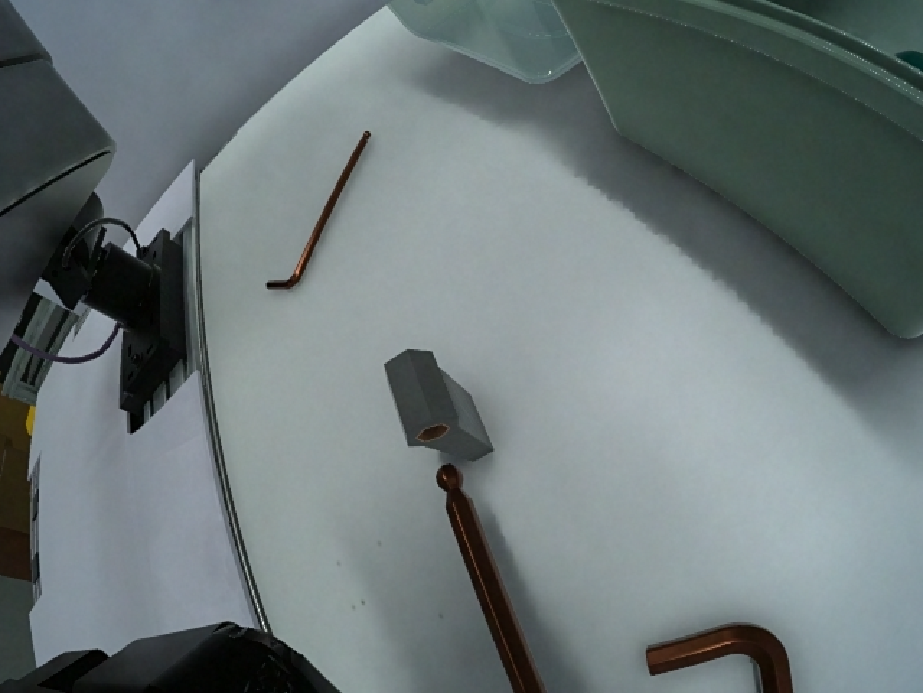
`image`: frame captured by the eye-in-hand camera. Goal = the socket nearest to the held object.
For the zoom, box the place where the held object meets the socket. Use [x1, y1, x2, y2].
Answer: [370, 390, 530, 550]
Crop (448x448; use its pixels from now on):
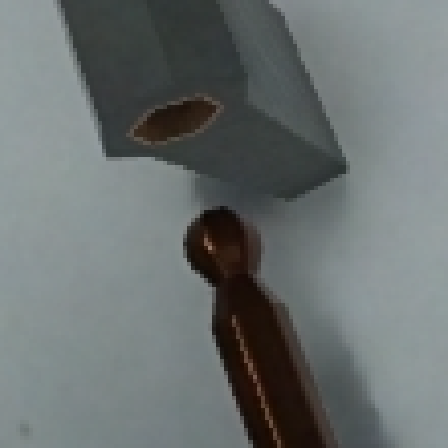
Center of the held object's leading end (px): [212, 214]
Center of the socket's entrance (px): [175, 121]
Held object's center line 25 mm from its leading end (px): [285, 420]
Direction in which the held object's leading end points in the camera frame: [-0.32, -0.78, 0.53]
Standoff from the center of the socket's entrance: 12 mm
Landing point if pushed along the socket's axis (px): [177, 120]

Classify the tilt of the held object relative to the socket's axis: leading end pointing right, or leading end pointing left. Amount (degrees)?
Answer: Right, 1°
